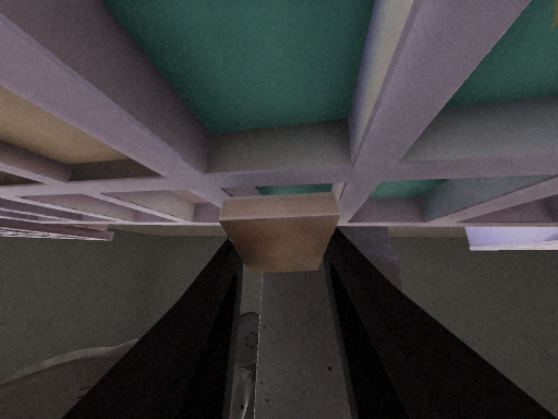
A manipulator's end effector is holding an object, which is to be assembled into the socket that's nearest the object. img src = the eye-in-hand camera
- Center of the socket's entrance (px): (290, 209)
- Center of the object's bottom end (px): (281, 232)
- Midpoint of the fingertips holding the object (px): (281, 237)
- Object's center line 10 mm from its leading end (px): (282, 252)
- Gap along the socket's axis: 11 mm
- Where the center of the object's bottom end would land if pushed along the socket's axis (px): (282, 209)
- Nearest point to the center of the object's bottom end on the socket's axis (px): (290, 232)
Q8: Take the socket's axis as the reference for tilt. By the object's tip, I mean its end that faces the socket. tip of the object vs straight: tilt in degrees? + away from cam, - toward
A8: +21°
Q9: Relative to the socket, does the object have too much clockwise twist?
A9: Yes.
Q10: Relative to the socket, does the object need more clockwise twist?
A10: No.
